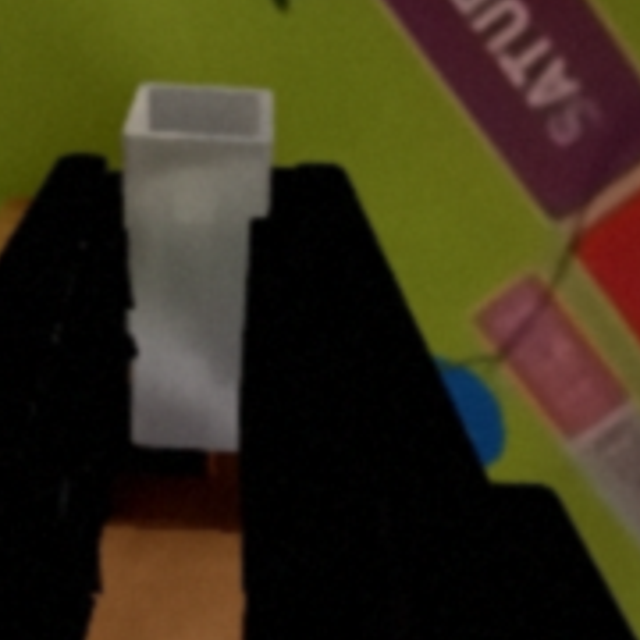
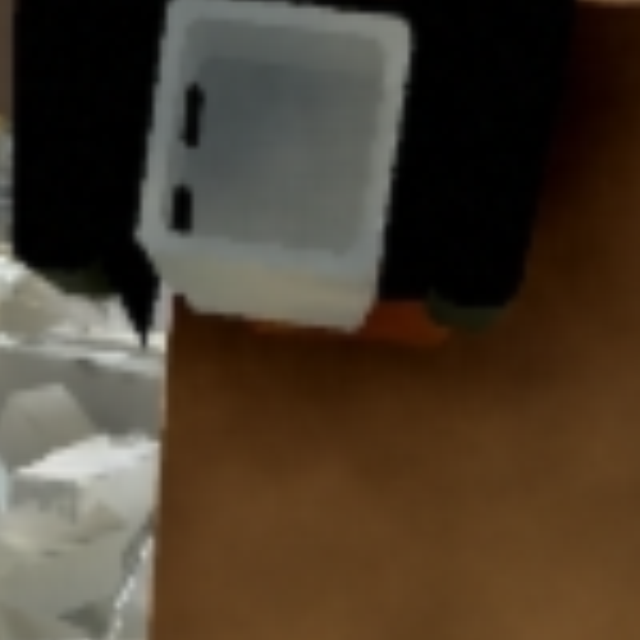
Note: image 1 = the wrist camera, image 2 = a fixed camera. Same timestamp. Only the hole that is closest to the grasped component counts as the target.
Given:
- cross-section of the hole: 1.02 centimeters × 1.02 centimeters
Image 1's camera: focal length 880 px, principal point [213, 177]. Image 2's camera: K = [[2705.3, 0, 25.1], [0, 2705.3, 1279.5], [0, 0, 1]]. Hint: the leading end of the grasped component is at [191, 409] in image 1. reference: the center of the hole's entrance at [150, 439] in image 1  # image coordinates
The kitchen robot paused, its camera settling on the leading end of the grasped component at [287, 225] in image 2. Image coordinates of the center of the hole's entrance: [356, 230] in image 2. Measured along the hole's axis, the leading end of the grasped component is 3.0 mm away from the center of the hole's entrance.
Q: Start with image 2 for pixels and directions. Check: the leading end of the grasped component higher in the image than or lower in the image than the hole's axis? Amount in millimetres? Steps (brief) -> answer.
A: Leading end at [287, 225], hole at [356, 230]
Gap along the axis ≈ 3.0 mm
Pushed straight in, it lands at [291, 219]
Its miss has a component of 10.3 px up in the image
Scale that way ≈ 21.56 px/mm
Offset = 10.3 / 21.56 = 0.5 mm
So: 0.5 mm higher
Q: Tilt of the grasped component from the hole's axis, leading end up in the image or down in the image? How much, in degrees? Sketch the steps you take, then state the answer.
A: Leading end at [287, 225]
20 mm back along its center line: [276, 160]
If it were straight, that would be at [255, 277]
The difference has a component of 116.6 px up in the image
At about 25.56 px/mm, that's 116.6 / 25.56 = 4.6 mm
Its back end leans asin(4.6 / 20) = 13° that way, so its leading end points down in the image
So: 13 deg down
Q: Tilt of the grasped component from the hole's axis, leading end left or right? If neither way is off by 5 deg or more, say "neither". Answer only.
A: neither
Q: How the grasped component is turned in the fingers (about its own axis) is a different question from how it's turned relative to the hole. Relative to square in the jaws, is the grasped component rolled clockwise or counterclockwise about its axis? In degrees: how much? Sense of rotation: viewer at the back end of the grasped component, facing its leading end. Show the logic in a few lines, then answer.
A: Across its leading end, its midline runs from [198, 214] to [377, 236]
Square in the fingers, that would run from [197, 217] to [378, 233]
So it's rolled about 2° clockwise
So: 2 deg clockwise
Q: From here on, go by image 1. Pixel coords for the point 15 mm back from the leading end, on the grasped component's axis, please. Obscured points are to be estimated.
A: [197, 250]
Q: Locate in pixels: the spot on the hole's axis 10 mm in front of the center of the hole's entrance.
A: [156, 325]
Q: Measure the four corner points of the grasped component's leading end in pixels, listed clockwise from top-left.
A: [144, 371], [247, 377], [245, 452], [130, 445]
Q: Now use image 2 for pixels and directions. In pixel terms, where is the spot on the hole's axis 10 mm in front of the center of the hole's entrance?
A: [346, 254]
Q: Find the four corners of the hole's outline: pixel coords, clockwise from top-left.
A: [262, 112], [472, 125], [447, 345], [244, 331]
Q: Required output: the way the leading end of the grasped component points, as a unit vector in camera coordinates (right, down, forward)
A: [0.12, -0.24, 0.96]
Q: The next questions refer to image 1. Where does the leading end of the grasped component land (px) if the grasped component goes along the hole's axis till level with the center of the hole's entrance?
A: [189, 443]
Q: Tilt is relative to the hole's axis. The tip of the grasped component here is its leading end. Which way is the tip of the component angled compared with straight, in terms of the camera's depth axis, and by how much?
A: Away from the camera, 13°
